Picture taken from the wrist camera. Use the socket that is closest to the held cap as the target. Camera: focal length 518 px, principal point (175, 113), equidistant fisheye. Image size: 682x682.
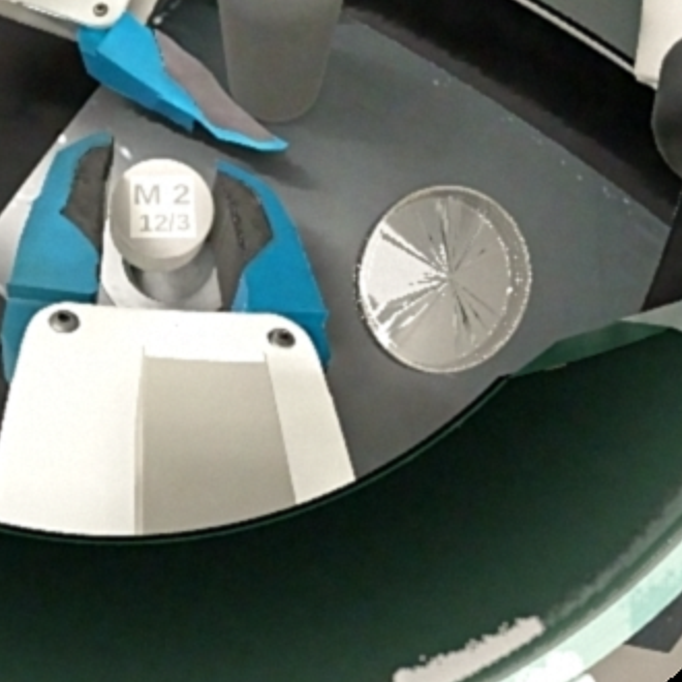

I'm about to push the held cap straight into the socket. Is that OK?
No. Swing the held cap's back end 14° left and 5° toward the bottom of the picture, pivoting on its leading end. Move the held cap 1.3 mm right and 11.1 mm toward the bottom of the picture. Then slide it straight in.
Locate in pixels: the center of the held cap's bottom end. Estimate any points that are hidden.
(158, 224)
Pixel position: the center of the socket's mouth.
(168, 254)
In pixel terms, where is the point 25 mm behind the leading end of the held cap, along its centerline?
(162, 208)
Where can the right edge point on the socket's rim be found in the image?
(216, 253)
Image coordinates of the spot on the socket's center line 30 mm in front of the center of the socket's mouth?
(156, 247)
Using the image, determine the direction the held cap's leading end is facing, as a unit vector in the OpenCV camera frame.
[-0.09, 0.44, 0.89]
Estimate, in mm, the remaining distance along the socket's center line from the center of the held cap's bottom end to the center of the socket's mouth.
Hard to tell when looking along the axis: roughly 0 to 23 mm. A look from the side would help.
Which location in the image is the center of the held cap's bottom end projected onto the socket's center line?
(160, 250)
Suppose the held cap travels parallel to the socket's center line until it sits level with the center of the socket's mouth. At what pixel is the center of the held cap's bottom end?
(165, 230)
